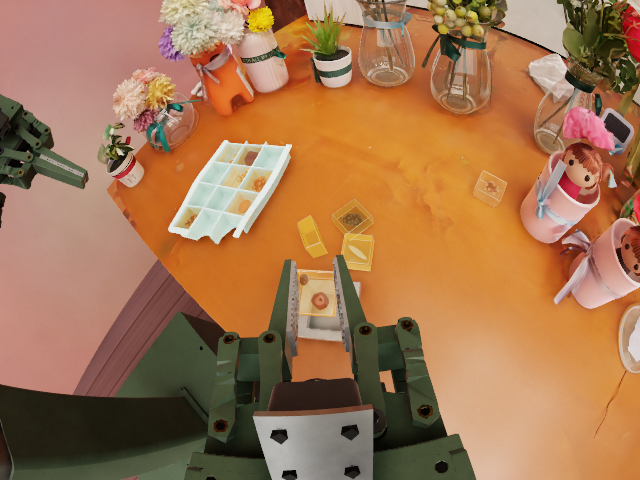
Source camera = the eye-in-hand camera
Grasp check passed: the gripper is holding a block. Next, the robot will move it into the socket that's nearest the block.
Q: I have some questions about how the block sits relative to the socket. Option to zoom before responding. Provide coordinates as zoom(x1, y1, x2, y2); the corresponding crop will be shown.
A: zoom(290, 240, 390, 340)
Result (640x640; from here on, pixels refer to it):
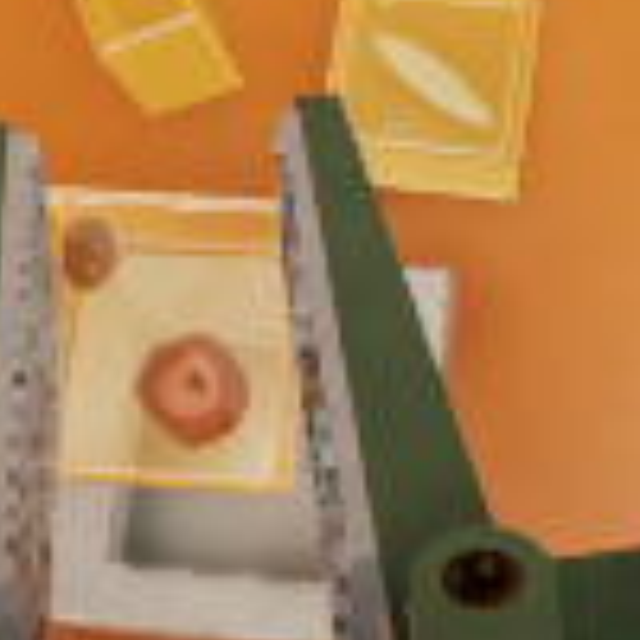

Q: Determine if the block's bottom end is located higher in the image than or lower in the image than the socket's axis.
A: higher

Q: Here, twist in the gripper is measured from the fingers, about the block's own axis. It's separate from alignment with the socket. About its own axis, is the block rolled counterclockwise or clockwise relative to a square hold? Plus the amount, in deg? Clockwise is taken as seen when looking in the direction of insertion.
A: clockwise, 9 deg

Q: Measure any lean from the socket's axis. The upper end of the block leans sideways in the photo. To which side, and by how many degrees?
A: Right, 9°
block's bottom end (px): (172, 361)
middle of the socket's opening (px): (233, 451)
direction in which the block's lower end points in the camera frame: [0.04, 0.40, 0.92]
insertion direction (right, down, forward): [0.20, 0.42, 0.89]

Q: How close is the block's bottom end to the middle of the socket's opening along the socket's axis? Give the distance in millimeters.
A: Unclear when looking along the axis: probably 28 to 53 mm. A side view would help.
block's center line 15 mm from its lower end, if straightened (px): (143, 329)
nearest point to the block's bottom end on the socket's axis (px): (176, 392)
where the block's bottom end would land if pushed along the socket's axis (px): (229, 425)
